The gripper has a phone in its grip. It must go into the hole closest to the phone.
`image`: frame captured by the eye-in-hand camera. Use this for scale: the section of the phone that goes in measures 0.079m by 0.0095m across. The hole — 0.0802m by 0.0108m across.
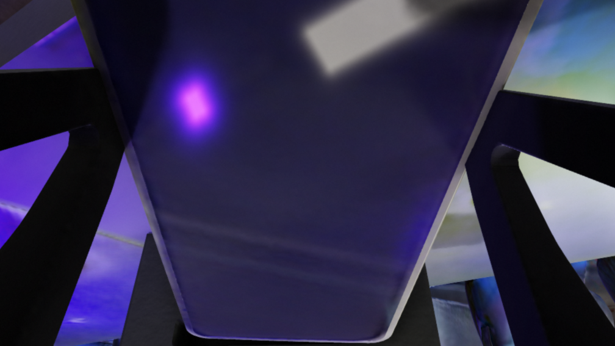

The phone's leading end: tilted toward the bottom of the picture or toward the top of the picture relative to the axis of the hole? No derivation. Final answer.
Down
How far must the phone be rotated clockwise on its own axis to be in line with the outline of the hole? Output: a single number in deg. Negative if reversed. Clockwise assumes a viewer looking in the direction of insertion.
-1
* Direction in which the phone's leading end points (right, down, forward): [-0.05, 0.73, 0.68]
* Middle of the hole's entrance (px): (270, 331)
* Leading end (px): (289, 330)
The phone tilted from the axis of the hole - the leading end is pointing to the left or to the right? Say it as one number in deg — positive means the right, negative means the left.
-5
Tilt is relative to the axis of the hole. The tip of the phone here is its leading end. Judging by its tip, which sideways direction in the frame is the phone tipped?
Left
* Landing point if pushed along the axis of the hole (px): (290, 332)
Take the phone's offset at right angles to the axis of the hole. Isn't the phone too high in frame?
No
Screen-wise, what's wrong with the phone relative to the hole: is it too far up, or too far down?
It's too far down on the screen.
